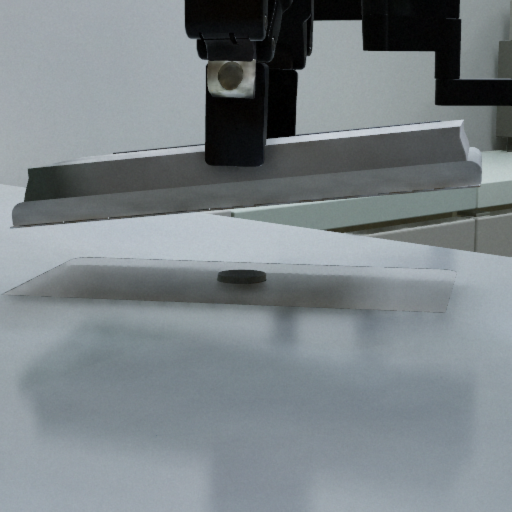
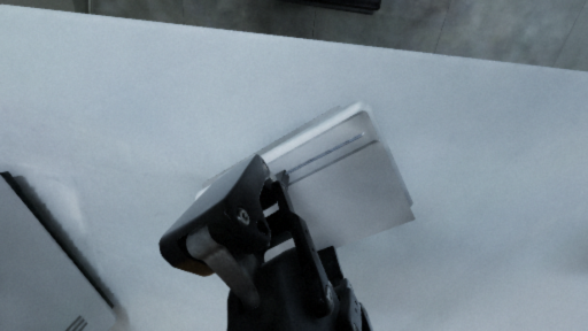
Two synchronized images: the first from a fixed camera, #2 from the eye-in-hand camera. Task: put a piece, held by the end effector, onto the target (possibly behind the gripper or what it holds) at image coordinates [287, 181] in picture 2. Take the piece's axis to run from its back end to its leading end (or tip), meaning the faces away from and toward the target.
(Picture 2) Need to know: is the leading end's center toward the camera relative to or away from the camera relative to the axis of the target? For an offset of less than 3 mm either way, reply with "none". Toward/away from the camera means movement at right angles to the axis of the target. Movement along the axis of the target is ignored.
none
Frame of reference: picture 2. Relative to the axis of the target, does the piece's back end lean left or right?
left
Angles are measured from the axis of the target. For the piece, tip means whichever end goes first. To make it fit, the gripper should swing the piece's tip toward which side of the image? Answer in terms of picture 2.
Left
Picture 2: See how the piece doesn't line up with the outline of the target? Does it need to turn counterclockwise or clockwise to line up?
clockwise
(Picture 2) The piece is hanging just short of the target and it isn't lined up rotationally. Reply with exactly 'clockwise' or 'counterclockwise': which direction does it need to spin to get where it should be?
clockwise
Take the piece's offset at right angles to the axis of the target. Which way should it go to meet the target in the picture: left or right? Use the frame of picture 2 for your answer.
Left
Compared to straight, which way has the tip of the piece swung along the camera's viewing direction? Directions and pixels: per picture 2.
Toward the camera
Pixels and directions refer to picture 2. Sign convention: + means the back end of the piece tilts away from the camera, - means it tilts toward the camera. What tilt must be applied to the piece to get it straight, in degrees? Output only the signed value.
-3
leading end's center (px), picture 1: (260, 195)
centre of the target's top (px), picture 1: (240, 281)
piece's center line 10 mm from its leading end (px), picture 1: (258, 171)
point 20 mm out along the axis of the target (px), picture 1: (240, 233)
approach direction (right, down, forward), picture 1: [0.00, 0.99, 0.16]
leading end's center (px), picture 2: (296, 197)
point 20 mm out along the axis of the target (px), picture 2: (286, 189)
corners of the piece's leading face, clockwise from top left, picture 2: (193, 194), (363, 95), (412, 199), (252, 262)
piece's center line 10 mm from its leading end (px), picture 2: (295, 203)
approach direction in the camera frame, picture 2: [0.00, -0.35, 0.94]
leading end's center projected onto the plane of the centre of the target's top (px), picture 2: (295, 180)
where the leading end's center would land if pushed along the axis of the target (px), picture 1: (260, 284)
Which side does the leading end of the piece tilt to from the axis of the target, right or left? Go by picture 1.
right
